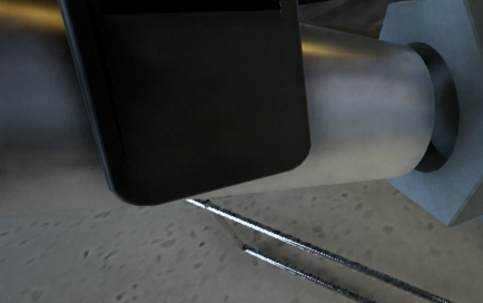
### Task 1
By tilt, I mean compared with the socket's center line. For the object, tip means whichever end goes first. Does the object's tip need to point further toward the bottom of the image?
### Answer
No
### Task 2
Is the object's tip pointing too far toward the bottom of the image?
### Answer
Yes
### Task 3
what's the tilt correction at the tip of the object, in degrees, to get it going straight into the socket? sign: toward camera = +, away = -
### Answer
+5.3°
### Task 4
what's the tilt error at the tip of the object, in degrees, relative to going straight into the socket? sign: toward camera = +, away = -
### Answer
-5.3°
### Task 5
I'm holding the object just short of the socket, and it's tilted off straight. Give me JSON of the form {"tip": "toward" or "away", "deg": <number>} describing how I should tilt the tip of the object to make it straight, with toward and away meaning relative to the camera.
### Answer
{"tip": "toward", "deg": 5.3}
